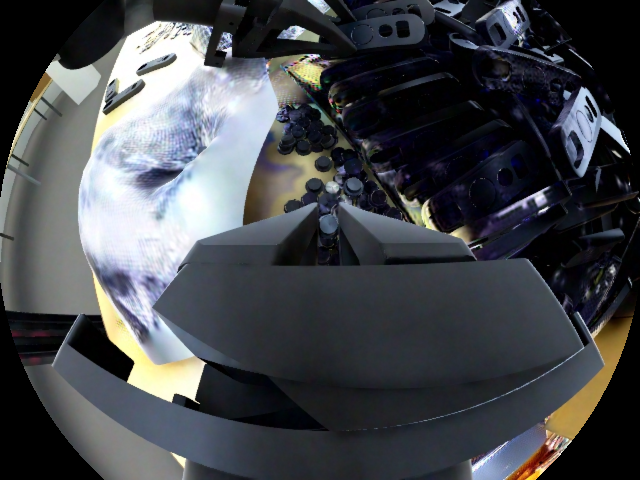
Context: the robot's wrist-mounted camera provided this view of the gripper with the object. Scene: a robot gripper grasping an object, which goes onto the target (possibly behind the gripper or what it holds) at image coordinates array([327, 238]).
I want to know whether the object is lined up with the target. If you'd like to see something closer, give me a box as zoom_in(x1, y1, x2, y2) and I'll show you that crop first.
zoom_in(280, 180, 380, 280)
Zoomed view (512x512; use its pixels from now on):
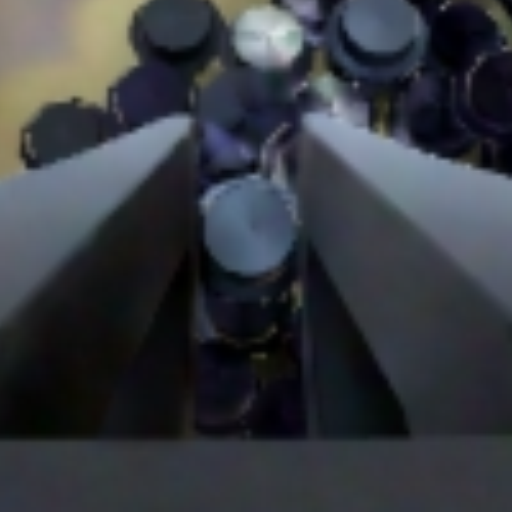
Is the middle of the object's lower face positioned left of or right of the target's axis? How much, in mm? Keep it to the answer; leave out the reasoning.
right, 0.3 mm
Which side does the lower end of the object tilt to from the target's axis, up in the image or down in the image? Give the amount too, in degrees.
Can't tell exactly from this view: probably between 24 deg up and 5 deg down. I'd look again from closer, or from another side.
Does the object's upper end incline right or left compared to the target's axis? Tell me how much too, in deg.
Unclear from this view: somewhere between 11 deg left and 16 deg right. A closer look or another angle would help.
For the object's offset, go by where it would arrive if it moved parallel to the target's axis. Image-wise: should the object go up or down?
Down
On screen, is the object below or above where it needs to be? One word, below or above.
above
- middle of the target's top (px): (243,298)
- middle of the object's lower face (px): (248,241)
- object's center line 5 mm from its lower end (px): (249,229)
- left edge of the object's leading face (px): (184,242)
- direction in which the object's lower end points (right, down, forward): [0.03, 0.19, 0.98]
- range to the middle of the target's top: 13.5 cm
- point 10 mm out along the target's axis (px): (244,277)
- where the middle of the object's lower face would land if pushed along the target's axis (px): (245,286)
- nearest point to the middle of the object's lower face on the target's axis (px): (246,256)
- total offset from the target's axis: 1.6 mm
